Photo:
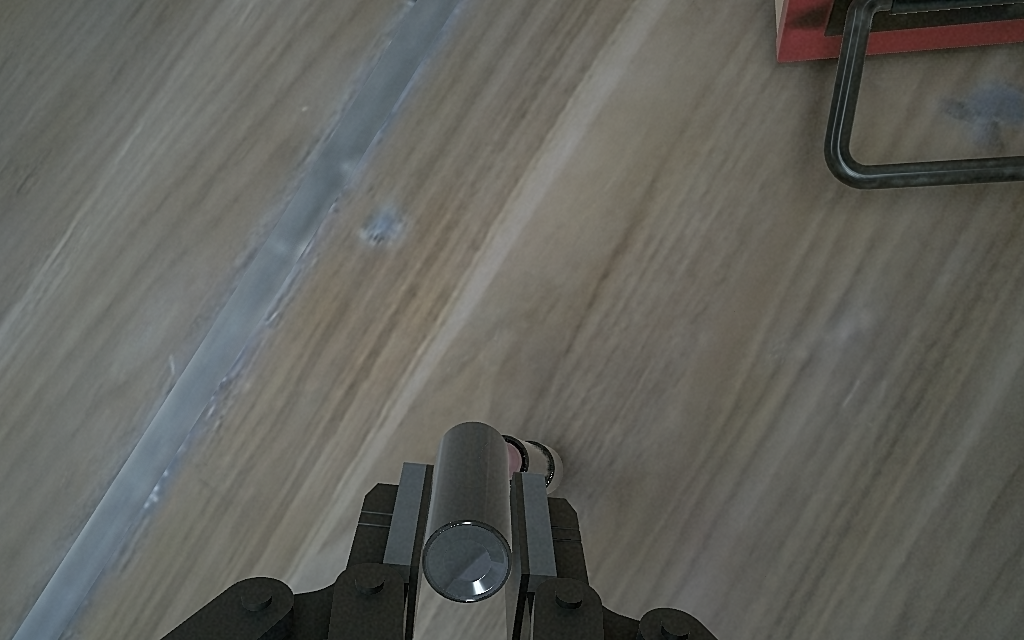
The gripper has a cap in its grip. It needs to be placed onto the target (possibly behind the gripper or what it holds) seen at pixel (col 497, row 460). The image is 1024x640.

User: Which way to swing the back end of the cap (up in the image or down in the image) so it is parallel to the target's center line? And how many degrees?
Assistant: Up, 25°

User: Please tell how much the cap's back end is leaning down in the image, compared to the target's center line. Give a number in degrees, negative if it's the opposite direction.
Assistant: 25

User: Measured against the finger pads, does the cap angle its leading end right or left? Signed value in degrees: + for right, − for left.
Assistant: 1

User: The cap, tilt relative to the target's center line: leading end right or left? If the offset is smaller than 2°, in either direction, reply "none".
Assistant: Left

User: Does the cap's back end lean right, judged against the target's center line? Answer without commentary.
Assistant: Yes

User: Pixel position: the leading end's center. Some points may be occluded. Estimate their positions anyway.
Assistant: [472, 455]

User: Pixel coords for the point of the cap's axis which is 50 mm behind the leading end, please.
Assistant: [468, 548]

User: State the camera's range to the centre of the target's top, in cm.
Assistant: 25.9 cm

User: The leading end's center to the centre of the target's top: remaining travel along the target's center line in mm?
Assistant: Unclear when looking along the axis: roughly 18 to 45 mm. A look from the side would help.

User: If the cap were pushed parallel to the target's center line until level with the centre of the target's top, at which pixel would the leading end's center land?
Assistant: [496, 460]

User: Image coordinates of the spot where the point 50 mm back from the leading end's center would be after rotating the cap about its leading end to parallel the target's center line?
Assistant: [413, 441]
